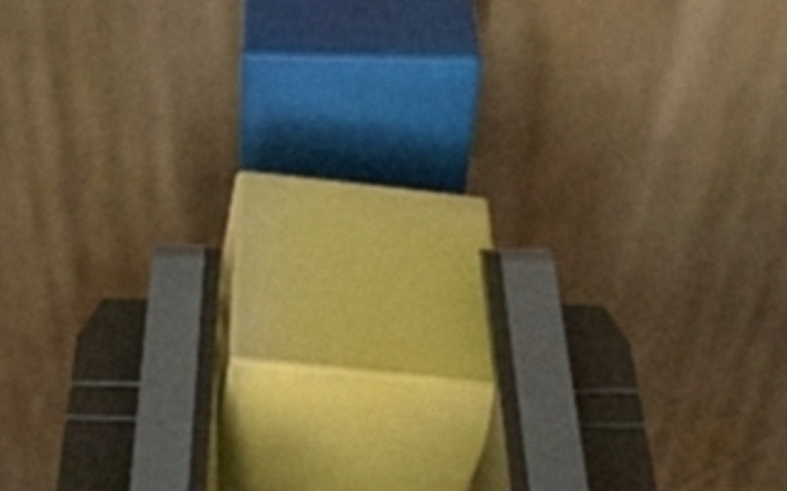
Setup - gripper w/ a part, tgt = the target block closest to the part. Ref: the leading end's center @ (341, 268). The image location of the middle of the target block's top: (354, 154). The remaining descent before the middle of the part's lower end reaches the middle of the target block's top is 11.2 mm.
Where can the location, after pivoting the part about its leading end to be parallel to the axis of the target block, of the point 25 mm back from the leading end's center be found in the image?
(345, 435)

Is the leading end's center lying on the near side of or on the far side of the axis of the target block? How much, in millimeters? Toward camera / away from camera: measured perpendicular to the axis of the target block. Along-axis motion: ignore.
far side, 6.8 mm

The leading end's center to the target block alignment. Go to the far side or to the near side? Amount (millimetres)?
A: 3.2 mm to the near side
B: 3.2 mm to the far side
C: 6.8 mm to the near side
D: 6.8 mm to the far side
C

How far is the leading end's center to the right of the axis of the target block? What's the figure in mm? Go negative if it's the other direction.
-1.8

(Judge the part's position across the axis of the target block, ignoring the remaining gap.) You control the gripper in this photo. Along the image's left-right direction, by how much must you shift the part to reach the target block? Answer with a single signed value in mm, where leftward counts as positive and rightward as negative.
-1.8 mm

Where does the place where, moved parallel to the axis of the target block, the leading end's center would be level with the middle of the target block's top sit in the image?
(340, 204)

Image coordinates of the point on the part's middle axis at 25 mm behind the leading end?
(345, 454)

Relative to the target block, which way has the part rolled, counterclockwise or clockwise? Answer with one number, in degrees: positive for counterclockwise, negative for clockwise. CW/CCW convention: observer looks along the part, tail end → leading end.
-6.9

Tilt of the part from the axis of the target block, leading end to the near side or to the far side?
near side

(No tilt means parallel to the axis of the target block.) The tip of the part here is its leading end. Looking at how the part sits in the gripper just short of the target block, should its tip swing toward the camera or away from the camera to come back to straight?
Its tip should swing 6.2° away from the camera.

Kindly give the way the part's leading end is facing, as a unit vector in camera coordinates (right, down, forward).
[0.03, -0.75, 0.66]

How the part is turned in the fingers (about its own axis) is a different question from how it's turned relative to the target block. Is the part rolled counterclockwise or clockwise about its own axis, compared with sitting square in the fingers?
clockwise
